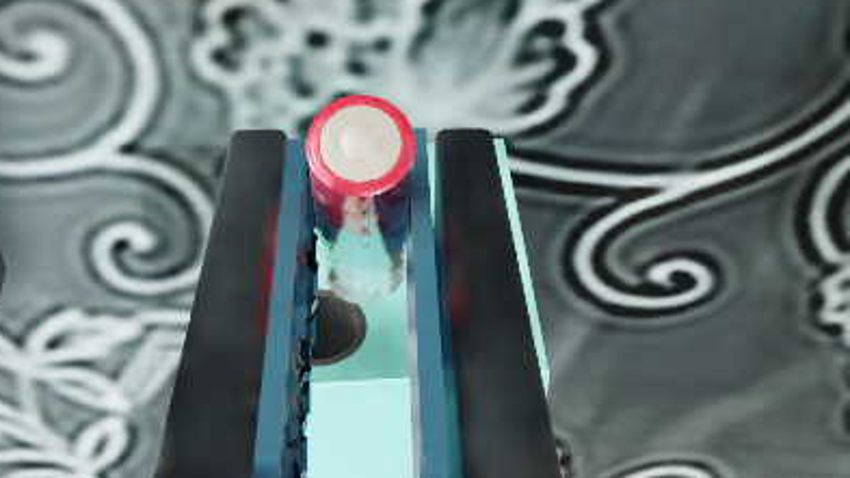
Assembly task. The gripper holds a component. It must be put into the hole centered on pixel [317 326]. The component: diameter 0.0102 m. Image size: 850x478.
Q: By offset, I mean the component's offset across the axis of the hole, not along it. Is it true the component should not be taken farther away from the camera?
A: No
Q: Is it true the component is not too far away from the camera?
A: Yes
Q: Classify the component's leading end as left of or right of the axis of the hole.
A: Right
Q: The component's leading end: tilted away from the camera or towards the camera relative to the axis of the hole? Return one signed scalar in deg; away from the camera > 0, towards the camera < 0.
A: 27
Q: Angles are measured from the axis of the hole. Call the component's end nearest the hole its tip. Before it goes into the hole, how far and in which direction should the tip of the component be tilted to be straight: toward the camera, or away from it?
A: 27° toward the camera
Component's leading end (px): [364, 265]
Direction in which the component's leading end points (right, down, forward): [0.04, 0.31, 0.95]
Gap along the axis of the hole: 20.1 mm
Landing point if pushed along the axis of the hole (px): [365, 366]
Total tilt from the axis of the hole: 27 degrees
